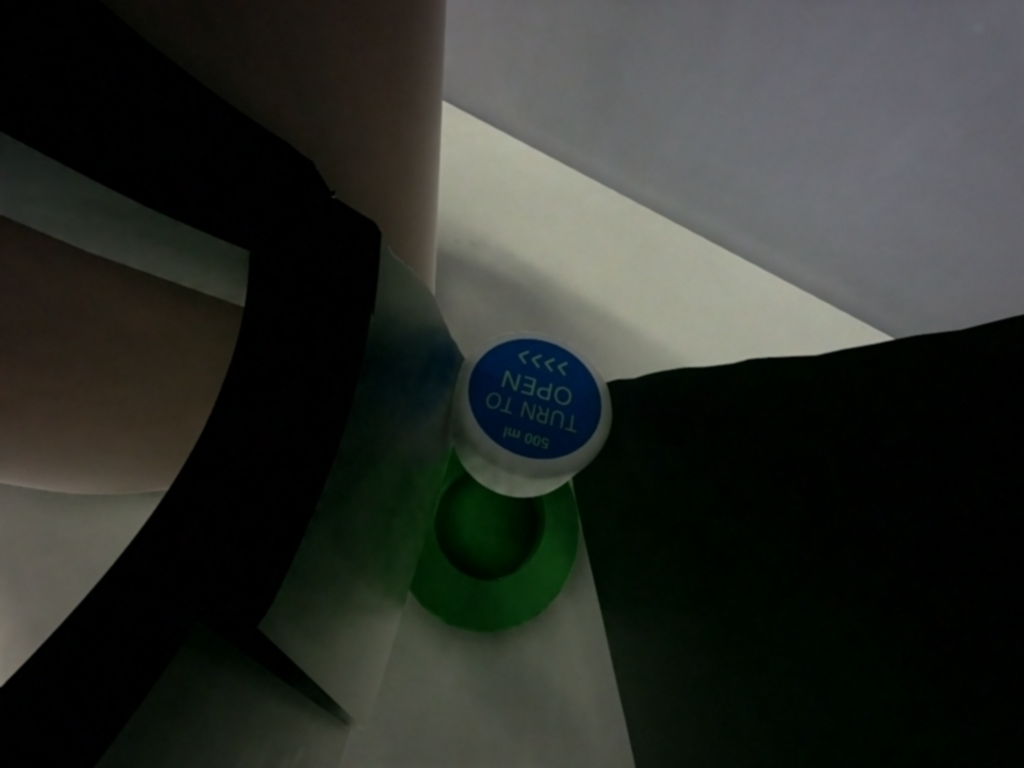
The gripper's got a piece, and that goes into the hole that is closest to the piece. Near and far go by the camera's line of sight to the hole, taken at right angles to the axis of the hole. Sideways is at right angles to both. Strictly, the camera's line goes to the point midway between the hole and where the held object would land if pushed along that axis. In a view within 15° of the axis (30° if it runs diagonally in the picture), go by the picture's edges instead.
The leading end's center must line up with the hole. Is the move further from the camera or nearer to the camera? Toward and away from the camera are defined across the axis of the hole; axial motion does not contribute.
nearer
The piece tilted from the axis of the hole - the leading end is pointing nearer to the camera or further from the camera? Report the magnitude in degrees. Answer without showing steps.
further, 3°
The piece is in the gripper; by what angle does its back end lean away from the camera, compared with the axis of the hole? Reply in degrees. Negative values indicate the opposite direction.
-3
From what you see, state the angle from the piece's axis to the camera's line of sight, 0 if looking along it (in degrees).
25°
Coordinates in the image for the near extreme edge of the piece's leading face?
[485, 487]
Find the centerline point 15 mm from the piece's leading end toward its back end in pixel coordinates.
[534, 396]
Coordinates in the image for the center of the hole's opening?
[491, 513]
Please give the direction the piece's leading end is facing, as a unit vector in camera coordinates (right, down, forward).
[-0.16, 0.50, 0.85]
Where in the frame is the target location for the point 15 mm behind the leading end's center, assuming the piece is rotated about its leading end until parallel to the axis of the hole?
[536, 393]
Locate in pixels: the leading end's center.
[519, 427]
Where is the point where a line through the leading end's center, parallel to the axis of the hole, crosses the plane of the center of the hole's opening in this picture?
[499, 469]
